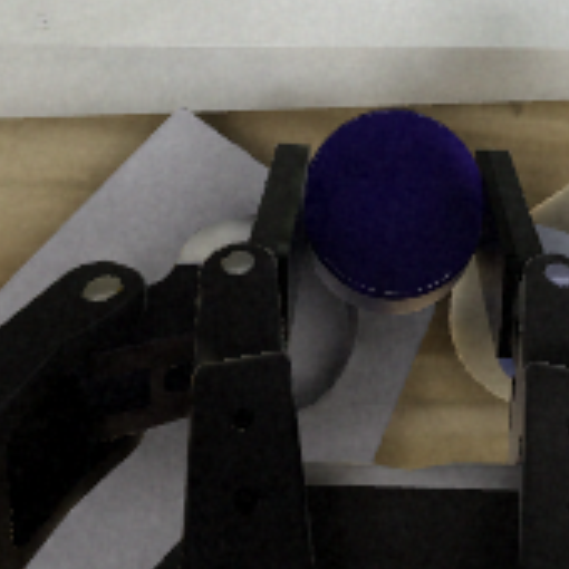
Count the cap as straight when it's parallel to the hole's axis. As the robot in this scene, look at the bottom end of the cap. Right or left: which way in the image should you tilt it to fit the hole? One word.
left
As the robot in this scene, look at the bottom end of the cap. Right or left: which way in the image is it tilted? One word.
right
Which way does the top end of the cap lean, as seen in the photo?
Left
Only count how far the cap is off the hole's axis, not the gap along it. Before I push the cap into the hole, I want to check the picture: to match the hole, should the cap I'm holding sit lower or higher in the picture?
lower
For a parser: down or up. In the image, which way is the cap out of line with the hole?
up
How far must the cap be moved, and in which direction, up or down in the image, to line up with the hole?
11.7 mm down
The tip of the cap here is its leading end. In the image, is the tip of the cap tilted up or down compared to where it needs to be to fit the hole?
up
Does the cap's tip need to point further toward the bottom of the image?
Yes
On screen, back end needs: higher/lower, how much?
Higher, 5.8°
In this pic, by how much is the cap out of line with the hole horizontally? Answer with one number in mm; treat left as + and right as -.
-15.5 mm
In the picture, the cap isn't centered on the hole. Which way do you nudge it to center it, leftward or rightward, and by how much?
Leftward, 15.5 mm
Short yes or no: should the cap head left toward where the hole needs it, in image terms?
Yes
